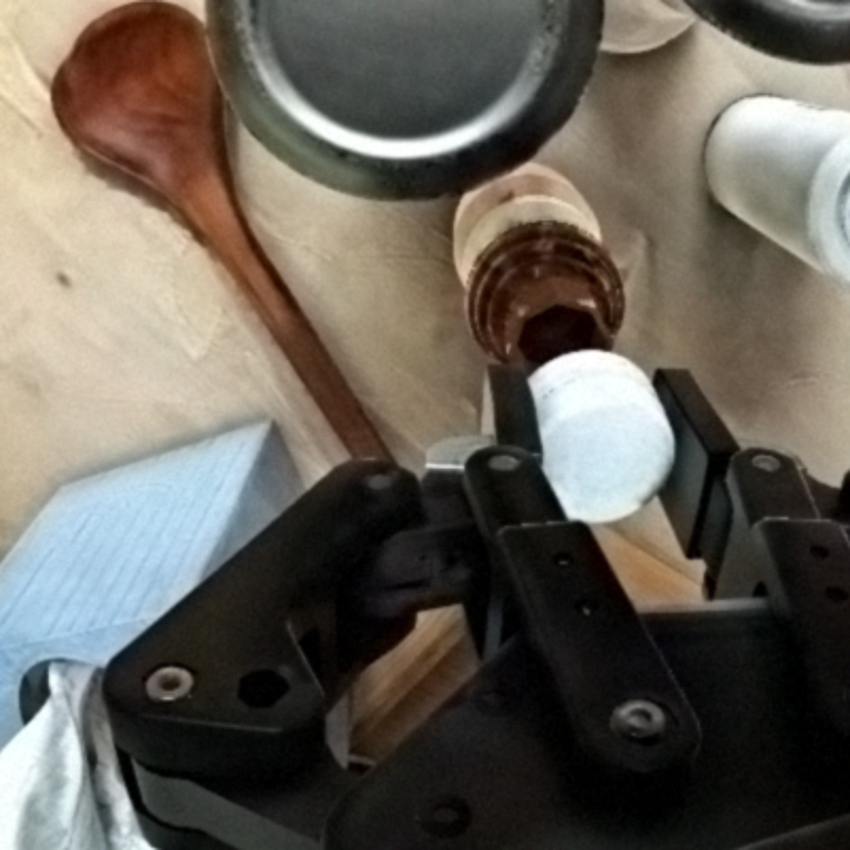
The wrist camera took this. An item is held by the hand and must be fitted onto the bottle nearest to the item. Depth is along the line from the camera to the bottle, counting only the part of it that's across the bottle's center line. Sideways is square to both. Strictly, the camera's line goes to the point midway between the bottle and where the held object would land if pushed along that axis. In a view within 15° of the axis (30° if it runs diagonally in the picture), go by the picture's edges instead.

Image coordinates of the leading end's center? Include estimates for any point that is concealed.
[584, 416]
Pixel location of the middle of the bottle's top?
[560, 349]
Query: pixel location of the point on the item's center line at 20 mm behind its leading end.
[603, 467]
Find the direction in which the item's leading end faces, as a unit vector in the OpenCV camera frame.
[0.00, -0.37, 0.93]
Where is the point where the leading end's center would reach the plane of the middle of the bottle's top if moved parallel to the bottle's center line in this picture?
[569, 368]
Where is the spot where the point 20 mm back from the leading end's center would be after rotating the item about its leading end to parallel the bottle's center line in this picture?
[599, 460]
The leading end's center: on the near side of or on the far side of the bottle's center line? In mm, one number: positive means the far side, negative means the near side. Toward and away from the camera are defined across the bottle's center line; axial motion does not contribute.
+5.2
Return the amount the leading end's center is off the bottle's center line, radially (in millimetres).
5.2 mm
